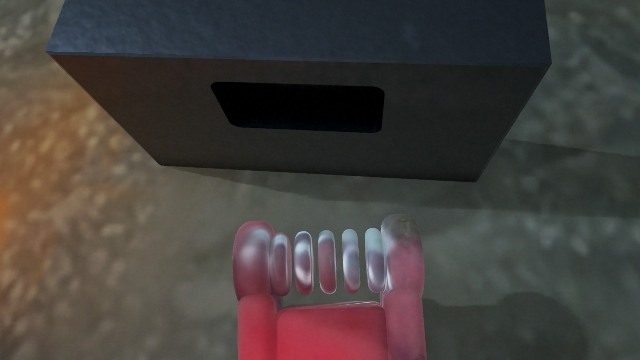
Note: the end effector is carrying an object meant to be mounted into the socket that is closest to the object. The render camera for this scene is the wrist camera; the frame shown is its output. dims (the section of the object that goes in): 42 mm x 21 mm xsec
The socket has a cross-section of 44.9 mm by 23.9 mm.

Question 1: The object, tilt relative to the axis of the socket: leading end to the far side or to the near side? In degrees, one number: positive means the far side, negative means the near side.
-11

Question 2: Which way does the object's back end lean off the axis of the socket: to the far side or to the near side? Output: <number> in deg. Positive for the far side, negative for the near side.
11

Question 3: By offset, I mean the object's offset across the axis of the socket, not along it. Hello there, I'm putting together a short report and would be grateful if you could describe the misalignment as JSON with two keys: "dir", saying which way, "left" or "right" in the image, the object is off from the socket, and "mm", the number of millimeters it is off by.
{"dir": "right", "mm": 9.7}

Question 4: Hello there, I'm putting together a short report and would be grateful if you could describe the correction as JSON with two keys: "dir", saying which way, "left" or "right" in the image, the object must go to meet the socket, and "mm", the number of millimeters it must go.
{"dir": "left", "mm": 9.7}

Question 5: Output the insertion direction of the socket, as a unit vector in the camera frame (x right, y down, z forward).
[0.09, -0.92, 0.37]

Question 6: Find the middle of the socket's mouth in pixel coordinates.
x=300, y=109

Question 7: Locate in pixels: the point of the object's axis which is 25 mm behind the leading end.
x=331, y=325

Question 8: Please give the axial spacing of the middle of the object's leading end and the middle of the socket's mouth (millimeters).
31.0 mm

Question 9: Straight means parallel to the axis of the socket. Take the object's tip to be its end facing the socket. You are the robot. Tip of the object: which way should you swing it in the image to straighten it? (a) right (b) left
a

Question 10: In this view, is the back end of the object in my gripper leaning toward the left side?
No

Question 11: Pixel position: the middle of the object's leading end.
x=326, y=217

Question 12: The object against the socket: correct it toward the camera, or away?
away

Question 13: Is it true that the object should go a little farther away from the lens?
Yes

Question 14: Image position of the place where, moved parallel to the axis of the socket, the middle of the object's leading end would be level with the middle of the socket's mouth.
x=336, y=106

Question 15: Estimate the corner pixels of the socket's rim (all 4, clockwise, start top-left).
x=207, y=81, x=385, y=86, x=381, y=133, x=231, y=127

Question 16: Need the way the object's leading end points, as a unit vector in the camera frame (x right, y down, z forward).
[-0.04, -0.98, 0.18]
